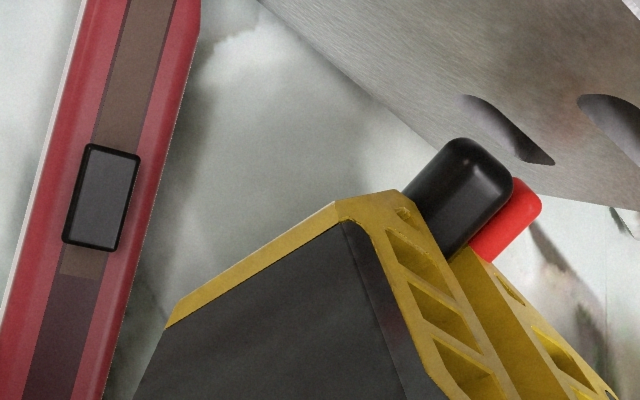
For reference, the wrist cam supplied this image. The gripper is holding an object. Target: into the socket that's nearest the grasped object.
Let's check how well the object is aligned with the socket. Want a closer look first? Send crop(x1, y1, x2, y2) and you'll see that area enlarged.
crop(360, 0, 630, 270)
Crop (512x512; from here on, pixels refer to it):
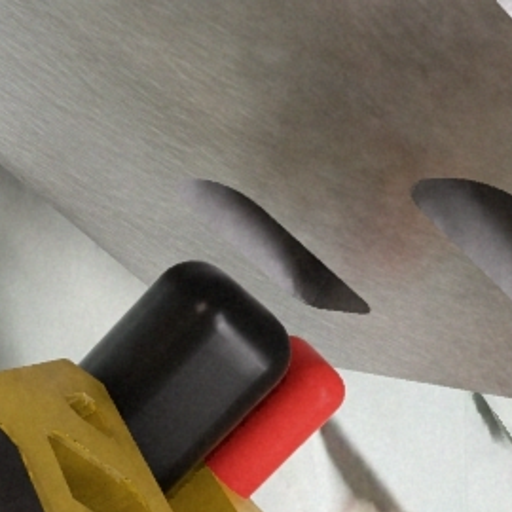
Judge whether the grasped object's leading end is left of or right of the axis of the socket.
right
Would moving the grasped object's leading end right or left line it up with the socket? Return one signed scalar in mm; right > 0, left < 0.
-3.6
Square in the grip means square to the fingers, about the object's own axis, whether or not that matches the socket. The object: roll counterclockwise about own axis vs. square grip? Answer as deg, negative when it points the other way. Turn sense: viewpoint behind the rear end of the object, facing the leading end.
5
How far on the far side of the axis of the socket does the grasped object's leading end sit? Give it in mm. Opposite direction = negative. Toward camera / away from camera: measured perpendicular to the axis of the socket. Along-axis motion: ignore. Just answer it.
-0.5
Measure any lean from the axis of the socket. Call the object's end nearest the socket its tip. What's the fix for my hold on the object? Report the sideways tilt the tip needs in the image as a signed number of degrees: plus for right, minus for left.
-13°
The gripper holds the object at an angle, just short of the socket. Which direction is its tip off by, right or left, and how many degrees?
Right, 13 degrees
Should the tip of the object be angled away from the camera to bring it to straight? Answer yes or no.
yes
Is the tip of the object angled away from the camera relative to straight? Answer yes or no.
no
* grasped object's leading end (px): [275, 316]
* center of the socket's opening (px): [269, 247]
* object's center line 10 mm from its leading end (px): [197, 396]
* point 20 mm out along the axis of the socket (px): [156, 432]
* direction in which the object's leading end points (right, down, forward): [0.65, -0.72, -0.23]
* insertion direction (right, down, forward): [0.54, -0.84, 0.13]
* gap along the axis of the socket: 5.4 mm
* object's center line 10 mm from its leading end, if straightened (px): [218, 409]
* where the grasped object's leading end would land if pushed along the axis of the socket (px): [306, 265]
